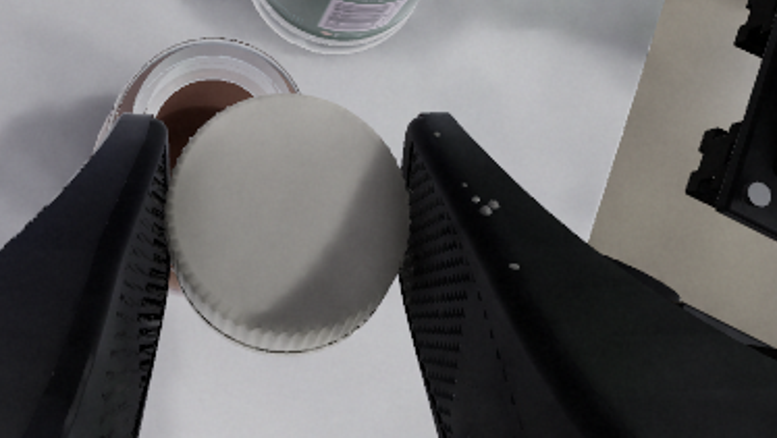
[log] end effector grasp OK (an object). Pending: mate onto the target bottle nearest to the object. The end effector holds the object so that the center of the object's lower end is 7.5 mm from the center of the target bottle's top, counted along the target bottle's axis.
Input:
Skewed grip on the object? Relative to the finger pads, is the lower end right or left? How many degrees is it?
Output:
left, 0.4 deg
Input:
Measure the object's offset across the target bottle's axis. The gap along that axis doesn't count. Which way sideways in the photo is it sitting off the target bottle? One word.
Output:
right
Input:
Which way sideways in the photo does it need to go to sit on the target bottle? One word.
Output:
left
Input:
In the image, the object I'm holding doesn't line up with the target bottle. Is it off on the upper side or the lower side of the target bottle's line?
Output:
lower
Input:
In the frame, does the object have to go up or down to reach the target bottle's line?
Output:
It has to go up in the frame.
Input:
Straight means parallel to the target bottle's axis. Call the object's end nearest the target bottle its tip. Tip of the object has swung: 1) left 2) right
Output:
2
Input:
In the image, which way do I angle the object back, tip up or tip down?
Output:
Tip up
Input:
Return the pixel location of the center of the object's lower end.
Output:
(283, 236)
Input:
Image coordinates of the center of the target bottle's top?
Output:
(214, 123)
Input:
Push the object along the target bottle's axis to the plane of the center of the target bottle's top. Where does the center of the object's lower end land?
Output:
(279, 237)
